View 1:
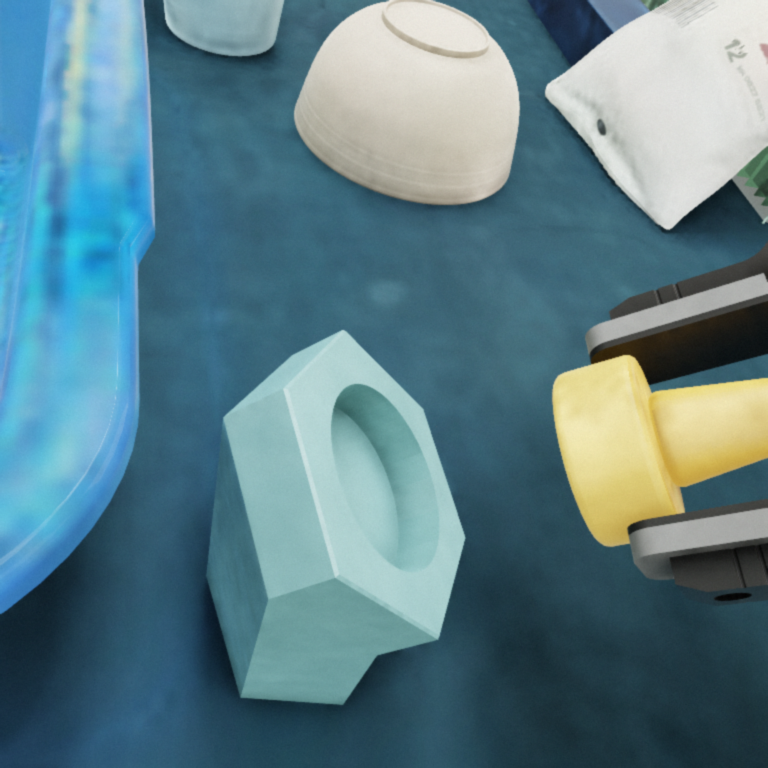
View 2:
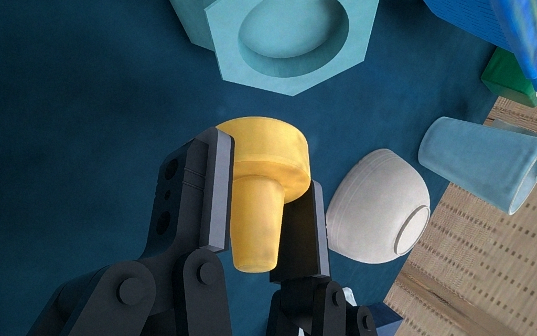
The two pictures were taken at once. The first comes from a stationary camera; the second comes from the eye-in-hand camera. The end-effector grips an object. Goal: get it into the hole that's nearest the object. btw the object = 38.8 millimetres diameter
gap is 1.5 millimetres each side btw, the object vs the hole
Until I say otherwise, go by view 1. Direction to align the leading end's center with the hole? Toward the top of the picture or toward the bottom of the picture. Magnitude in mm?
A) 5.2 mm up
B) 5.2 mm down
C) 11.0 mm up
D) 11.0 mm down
C

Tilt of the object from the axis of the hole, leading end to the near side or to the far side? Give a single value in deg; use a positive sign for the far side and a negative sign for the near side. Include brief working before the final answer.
If it were straight, the object would be seen about 79° from end-on
It's seen about 79° from end-on
Its back end leans 79 - 79 = 0°
Answer: 0

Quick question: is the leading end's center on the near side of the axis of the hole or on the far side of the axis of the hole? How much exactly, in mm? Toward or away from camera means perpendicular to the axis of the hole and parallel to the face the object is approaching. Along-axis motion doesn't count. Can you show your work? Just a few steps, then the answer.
View 1: leading end at (580, 459), hole at (389, 474)
View 2: leading end at (255, 146), hole at (293, 39)
Let g be the gap along the axis, d the offset away from view 1's camera, and s the offset downward in view 1
s ≈ 11.0 mm
In view 1 it looks 40.6 mm out along the axis: 0.9 g + 0.44 d - 0.02 s = 40.6
In view 2 it looks -21.9 mm across the axis (right is positive): -0.55 d - 0.83 s = -21.9
Solving: g = 34.0 mm, d = 23.2 mm
Answer: 23.2 mm to the far side

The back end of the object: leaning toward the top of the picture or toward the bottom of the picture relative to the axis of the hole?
Down
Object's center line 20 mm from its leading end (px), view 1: (674, 437)
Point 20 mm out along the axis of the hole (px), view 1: (472, 442)
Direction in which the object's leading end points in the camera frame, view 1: [-0.87, 0.27, 0.42]
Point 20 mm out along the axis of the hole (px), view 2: (301, 80)
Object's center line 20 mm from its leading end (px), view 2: (255, 195)
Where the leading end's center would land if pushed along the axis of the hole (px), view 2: (246, 76)
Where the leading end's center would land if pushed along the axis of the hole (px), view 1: (446, 505)

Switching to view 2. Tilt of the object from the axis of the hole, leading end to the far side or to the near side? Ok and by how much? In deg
3° to the far side
